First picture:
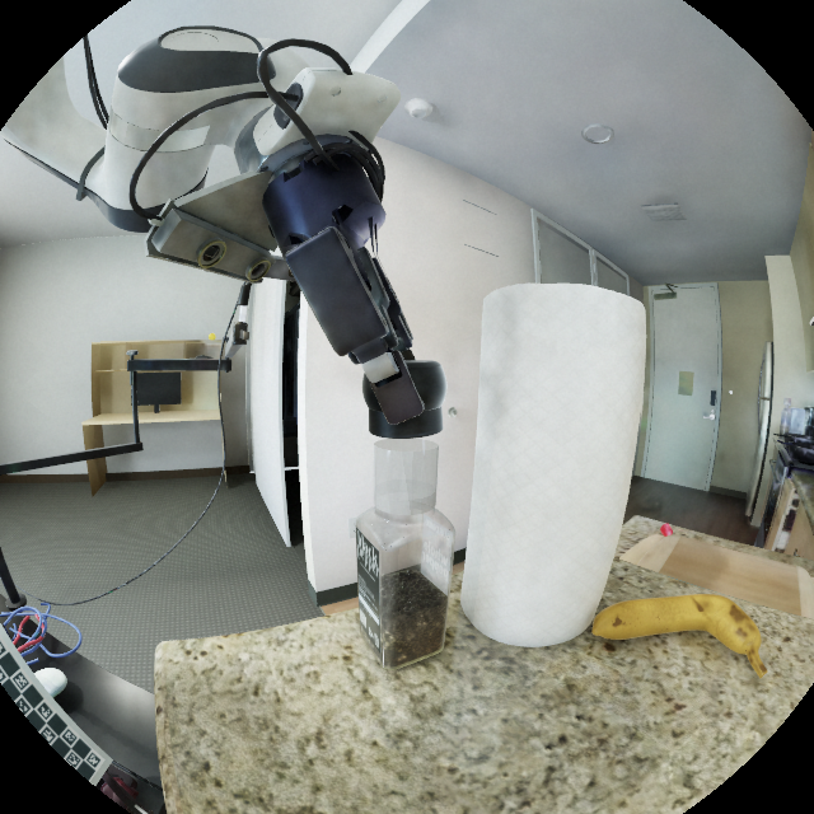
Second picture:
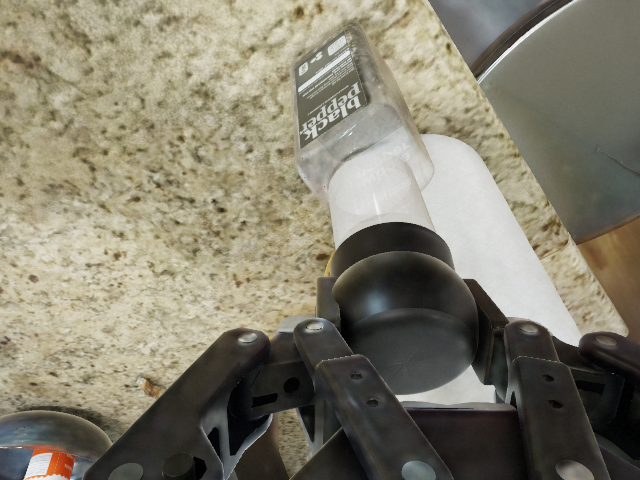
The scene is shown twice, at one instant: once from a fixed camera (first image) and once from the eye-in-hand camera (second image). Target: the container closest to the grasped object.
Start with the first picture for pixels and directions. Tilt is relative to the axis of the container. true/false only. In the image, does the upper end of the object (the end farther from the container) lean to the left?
true

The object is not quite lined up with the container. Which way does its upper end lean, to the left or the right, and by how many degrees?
To the left, 3°

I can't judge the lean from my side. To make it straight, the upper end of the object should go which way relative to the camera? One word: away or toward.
away
